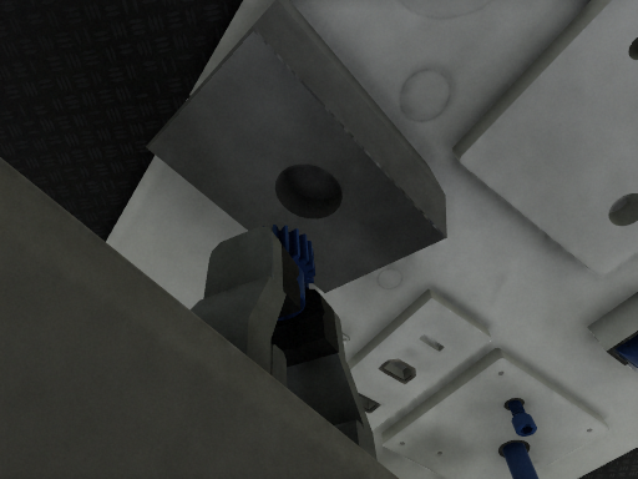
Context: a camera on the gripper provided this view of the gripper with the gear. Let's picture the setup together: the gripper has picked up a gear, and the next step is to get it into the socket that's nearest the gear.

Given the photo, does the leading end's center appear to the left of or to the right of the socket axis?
left
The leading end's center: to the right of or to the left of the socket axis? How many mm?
left, 3.6 mm
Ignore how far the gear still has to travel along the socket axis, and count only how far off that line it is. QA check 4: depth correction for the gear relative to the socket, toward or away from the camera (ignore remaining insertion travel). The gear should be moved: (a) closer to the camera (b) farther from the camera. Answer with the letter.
b
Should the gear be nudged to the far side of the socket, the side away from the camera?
Yes
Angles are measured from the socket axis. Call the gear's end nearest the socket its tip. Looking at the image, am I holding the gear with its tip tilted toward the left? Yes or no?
Yes
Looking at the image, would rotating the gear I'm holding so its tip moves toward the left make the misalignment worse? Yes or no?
Yes
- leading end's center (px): (276, 250)
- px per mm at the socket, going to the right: 2.8
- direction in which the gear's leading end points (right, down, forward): [-0.08, -0.72, 0.69]
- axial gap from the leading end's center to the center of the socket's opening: 32.7 mm
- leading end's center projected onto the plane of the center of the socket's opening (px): (300, 186)
